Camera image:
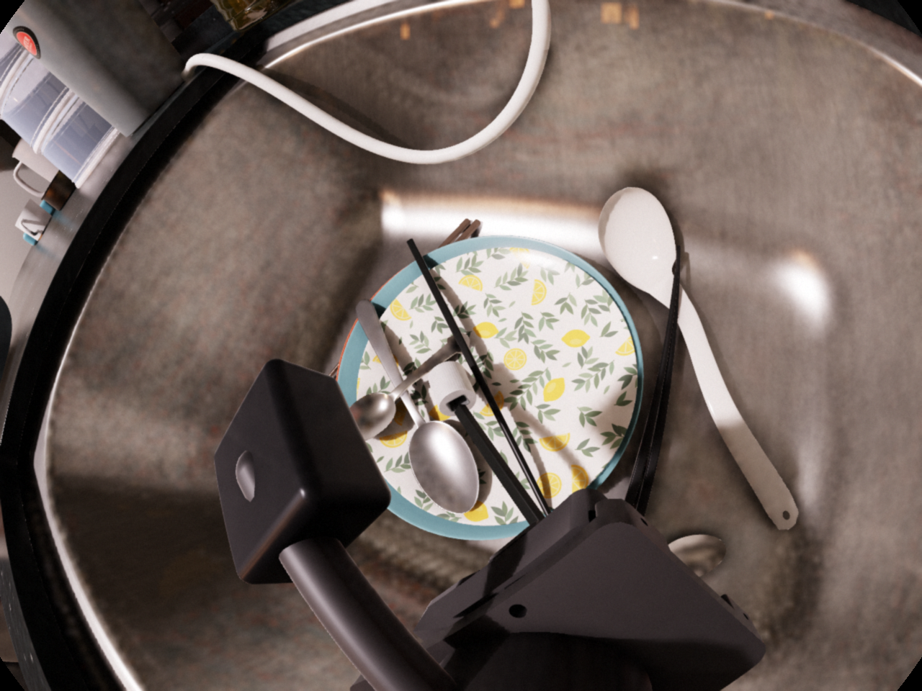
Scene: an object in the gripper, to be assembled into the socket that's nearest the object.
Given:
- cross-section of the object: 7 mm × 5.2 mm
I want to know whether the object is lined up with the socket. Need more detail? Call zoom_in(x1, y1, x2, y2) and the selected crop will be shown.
zoom_in(420, 370, 520, 470)
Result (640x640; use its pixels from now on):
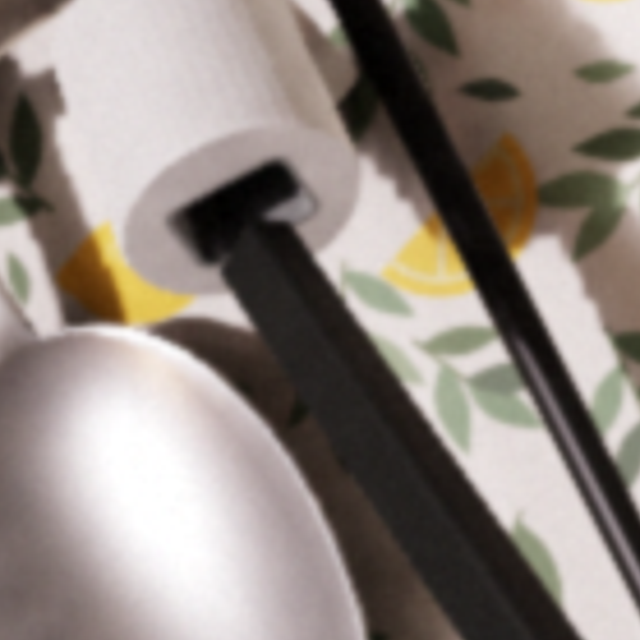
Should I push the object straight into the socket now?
Not yet. Tilt the object's rear end 8.9 deg left, pivoting on its leading end. Roll it 39.0 deg clockwise, as seen from its rear end. Then slide it straight in.
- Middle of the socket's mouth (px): [243, 213]
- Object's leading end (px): [252, 244]
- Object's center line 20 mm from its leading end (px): [356, 399]
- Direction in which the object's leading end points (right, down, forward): [-0.45, -0.55, 0.70]
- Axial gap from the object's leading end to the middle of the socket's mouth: 3.1 mm
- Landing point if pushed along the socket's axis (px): [241, 219]
